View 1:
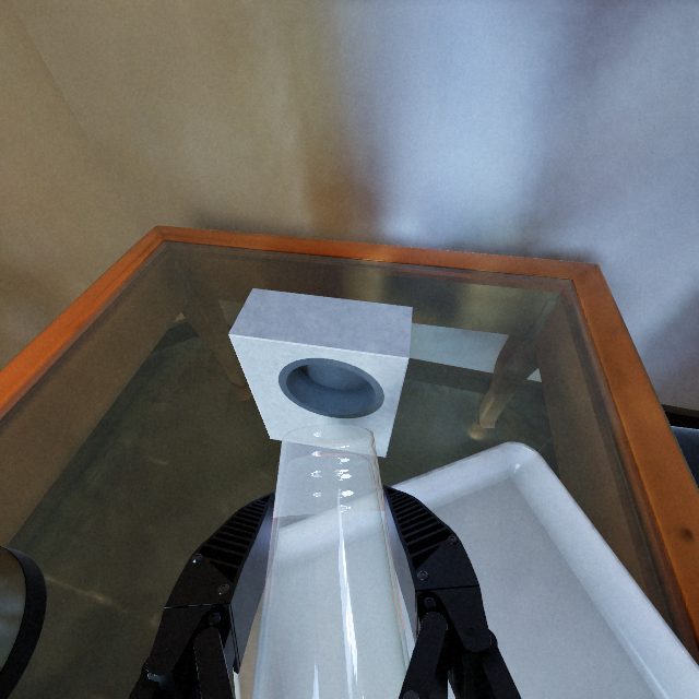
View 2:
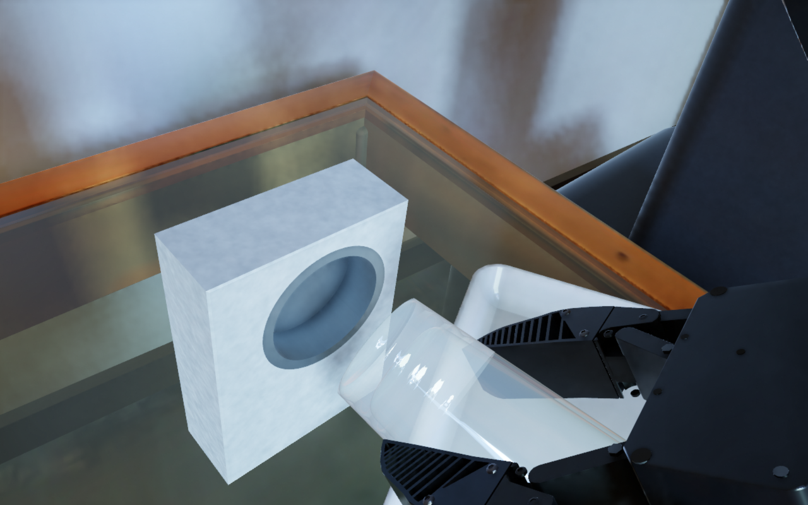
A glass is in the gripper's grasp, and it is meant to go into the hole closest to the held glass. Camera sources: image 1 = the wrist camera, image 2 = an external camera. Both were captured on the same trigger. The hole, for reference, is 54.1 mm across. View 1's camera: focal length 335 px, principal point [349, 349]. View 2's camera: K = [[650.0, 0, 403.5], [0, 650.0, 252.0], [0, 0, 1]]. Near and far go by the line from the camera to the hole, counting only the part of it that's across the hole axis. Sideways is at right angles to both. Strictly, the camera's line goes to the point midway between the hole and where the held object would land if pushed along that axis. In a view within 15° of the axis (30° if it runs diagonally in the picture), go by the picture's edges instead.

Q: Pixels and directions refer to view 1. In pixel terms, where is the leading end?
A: [328, 434]
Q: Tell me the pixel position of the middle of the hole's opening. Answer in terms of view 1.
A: [330, 391]
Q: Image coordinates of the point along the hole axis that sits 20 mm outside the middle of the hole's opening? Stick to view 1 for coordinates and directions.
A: [323, 421]
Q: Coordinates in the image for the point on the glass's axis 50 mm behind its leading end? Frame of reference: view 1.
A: [330, 540]
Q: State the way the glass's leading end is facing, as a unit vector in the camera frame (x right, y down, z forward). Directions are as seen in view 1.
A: [-0.05, -0.88, 0.46]
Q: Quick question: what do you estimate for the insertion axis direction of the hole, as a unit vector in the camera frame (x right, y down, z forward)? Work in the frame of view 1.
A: [0.16, -0.76, 0.63]
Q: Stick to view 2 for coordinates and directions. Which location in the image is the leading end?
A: [376, 344]
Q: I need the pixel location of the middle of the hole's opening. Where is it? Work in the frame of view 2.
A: [327, 309]
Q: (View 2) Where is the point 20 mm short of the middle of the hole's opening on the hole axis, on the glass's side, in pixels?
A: [357, 338]
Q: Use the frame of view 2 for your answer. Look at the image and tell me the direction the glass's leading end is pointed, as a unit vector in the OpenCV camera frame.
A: [-0.77, -0.59, 0.23]
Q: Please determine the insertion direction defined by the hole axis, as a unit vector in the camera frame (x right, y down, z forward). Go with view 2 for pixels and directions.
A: [-0.67, -0.54, 0.51]
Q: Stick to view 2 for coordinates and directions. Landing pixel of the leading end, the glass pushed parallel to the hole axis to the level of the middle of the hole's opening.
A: [335, 305]
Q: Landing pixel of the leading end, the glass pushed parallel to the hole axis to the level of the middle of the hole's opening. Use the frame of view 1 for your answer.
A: [337, 393]
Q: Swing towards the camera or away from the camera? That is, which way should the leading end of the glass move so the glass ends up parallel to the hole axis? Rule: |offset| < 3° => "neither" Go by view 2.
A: Away
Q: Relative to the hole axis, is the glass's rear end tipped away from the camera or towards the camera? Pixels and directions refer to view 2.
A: Away
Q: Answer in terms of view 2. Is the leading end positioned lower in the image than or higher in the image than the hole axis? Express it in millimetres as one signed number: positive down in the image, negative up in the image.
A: -3
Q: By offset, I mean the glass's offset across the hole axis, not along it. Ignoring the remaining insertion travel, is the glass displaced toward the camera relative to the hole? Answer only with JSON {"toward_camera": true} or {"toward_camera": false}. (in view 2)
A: {"toward_camera": false}
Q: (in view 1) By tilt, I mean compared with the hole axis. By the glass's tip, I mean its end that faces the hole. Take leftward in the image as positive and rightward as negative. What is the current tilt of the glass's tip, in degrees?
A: 14°
